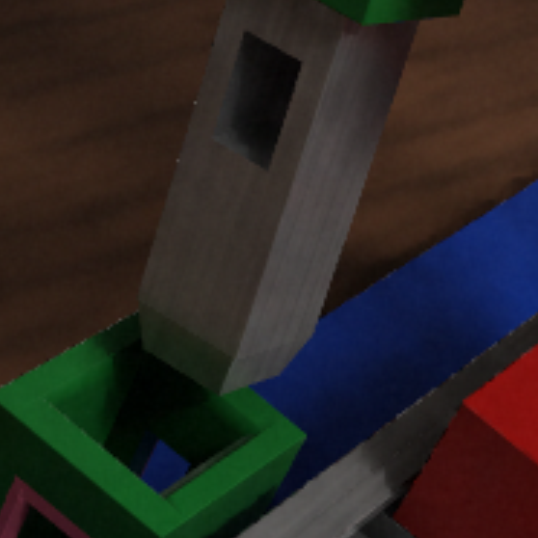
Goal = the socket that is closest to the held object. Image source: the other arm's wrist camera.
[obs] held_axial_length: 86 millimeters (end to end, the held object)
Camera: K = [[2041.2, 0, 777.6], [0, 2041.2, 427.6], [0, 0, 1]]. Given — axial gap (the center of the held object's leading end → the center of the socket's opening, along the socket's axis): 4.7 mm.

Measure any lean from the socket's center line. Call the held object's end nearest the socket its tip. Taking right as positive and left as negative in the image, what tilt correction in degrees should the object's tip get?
-7°
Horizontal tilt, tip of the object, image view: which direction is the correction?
Left
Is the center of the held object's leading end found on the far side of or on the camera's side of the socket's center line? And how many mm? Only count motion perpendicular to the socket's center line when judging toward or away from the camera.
6.2 mm to the far side
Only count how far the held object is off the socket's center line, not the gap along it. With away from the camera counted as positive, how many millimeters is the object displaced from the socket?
6.2 mm
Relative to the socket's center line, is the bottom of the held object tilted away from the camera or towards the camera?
Towards
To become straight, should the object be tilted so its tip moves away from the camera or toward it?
It should be tilted so its tip moves away from the camera.
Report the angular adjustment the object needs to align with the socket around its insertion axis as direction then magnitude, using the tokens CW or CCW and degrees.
CCW 5
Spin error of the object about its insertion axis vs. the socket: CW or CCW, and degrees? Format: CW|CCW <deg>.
CW 5
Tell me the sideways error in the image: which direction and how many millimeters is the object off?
Right, 3.0 mm
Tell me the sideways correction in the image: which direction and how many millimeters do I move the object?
Left, 3.0 mm
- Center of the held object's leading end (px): (211, 362)
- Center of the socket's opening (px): (155, 414)
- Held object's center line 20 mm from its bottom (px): (262, 203)
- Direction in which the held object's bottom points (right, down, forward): [-0.38, 0.84, 0.39]
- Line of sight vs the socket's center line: 47°
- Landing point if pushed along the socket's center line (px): (197, 391)
